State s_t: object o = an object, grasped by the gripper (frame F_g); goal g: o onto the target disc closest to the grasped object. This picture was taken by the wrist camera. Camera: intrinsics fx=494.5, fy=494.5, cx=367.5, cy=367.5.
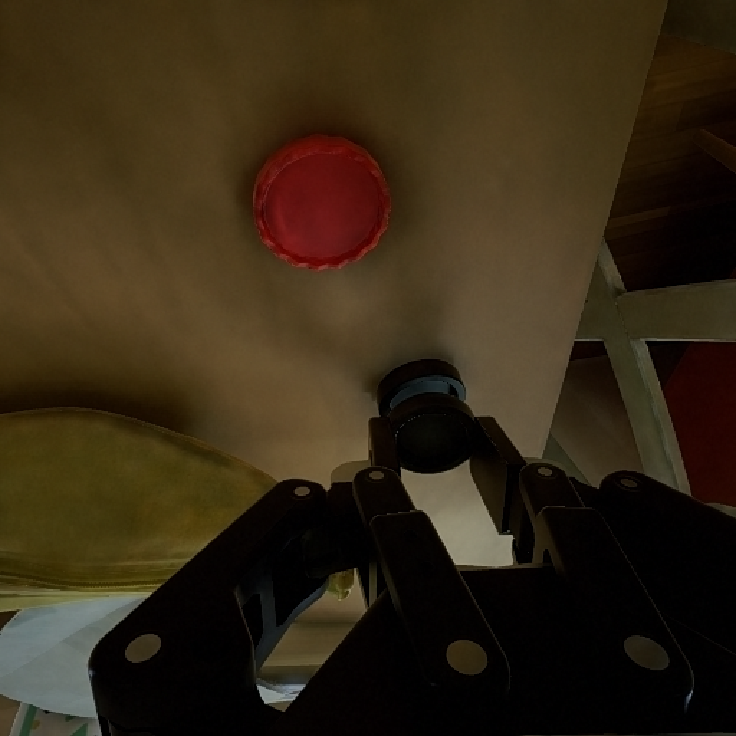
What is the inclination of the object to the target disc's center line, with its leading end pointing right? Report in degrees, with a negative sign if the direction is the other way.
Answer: 6
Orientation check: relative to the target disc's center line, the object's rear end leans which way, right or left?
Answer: left
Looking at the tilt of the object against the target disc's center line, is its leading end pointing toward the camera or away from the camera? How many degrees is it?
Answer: 15° away
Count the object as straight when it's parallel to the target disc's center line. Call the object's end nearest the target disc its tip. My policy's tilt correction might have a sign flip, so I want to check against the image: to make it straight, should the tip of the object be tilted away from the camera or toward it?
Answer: The tip should be tilted toward the camera.
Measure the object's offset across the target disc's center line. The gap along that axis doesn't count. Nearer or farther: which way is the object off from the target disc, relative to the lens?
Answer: Farther
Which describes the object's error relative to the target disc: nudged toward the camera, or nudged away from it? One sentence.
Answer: It's nudged away from the camera.
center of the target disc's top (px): (423, 404)
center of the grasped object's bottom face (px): (429, 427)
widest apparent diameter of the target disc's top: 90 px
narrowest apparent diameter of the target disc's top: 52 px
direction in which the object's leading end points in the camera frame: [-0.01, -0.58, 0.82]
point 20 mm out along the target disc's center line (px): (438, 452)
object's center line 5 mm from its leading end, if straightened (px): (433, 439)
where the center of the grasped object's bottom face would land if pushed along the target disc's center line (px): (423, 409)
